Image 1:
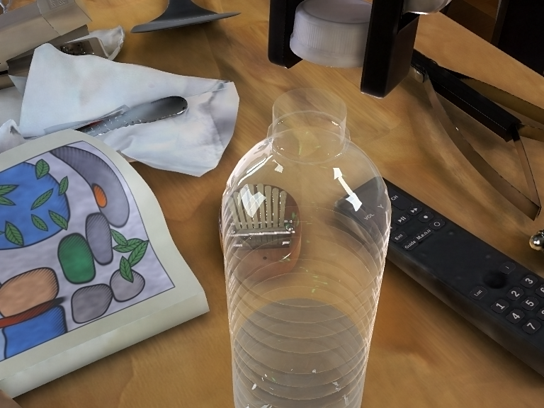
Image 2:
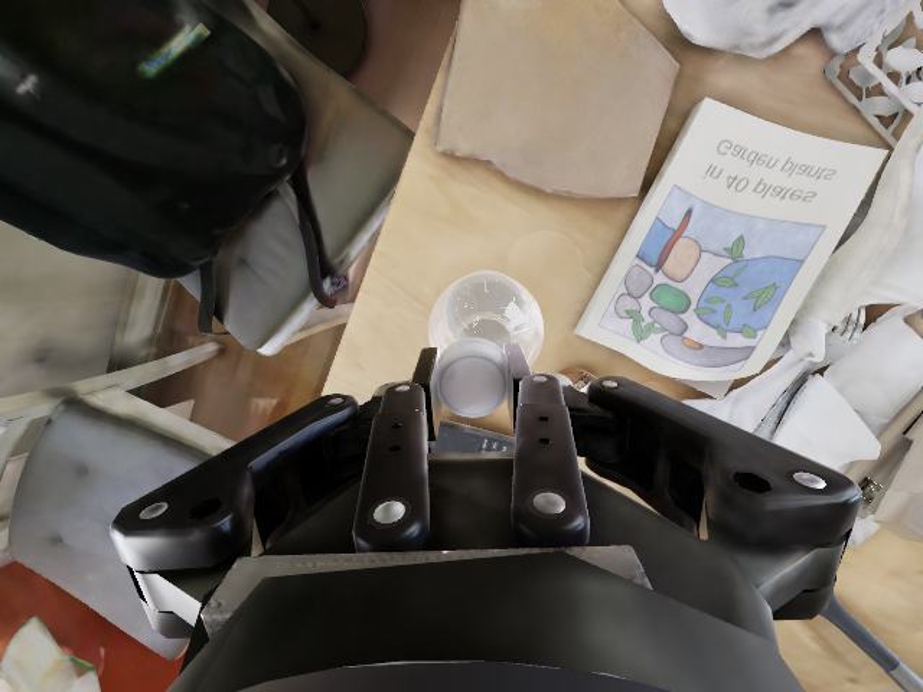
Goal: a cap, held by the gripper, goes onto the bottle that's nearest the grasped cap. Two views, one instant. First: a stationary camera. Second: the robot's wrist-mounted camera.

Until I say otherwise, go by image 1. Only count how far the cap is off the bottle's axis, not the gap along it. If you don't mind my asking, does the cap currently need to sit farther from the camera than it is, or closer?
closer
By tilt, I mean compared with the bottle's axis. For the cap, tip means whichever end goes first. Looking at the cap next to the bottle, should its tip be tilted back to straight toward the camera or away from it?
Its tip should be tilted back away from the camera.
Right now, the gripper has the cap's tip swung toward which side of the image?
Left
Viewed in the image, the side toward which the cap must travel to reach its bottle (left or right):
Left
